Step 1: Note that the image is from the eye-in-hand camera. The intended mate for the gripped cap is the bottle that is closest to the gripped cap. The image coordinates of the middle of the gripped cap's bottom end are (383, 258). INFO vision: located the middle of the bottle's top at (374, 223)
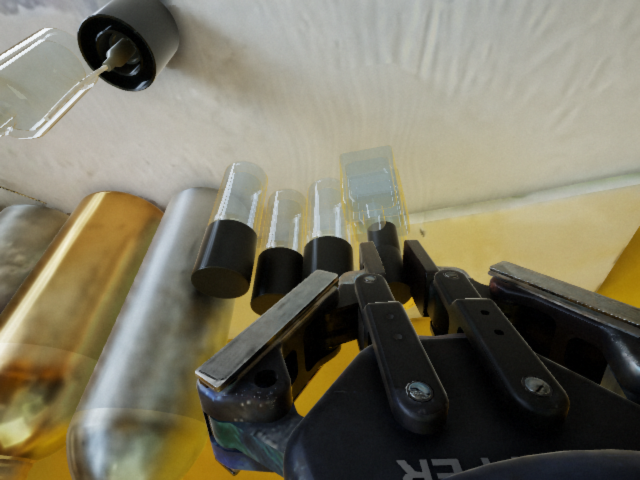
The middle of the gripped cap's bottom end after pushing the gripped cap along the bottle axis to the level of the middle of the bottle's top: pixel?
(379, 231)

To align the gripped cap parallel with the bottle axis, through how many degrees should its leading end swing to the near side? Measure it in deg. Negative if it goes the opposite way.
10

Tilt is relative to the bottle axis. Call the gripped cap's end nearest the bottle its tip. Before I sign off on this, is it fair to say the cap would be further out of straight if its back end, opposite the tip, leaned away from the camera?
No

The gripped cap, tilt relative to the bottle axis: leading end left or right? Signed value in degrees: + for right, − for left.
-4

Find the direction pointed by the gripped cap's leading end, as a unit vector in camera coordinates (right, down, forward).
[-0.02, -0.62, 0.78]

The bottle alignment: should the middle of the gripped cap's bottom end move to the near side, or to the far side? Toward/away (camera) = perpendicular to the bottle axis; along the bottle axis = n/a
Near side

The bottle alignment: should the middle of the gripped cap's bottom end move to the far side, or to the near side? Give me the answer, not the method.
Near side

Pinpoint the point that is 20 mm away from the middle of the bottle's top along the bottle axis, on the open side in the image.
(378, 251)

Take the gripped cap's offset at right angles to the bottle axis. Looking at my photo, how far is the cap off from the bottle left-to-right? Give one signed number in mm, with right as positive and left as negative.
+2.2 mm

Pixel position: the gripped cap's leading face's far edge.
(385, 270)
